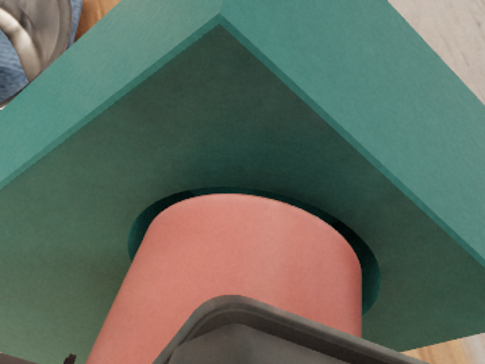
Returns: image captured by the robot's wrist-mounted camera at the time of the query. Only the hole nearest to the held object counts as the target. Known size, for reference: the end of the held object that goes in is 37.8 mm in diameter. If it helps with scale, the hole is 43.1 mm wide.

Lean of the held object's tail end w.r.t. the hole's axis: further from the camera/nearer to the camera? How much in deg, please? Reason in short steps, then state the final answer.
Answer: If it were straight, the held object would be seen about 55° from end-on
It's seen about 56° from end-on
Its tail end leans 56 - 55 = 1° further from the camera, so its leading end points nearer to the camera
=> Further, 1°
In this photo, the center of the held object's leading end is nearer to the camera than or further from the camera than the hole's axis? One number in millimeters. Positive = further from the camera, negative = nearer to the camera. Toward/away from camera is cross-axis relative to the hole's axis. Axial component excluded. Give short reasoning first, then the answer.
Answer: Leading end at (250, 262), hole at (248, 270)
Gap along the axis ≈ 7.4 mm
Pushed straight in, it lands at (258, 224)
Its miss has a component of 47.3 px nearer to the camera
Scale that way ≈ 3.56 px/mm
Offset = 47.3 / 3.56 = 13.3 mm
=> -13.3
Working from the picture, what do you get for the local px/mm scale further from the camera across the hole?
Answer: 3.3
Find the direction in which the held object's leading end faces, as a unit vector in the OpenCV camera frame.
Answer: [0.27, -0.80, 0.54]
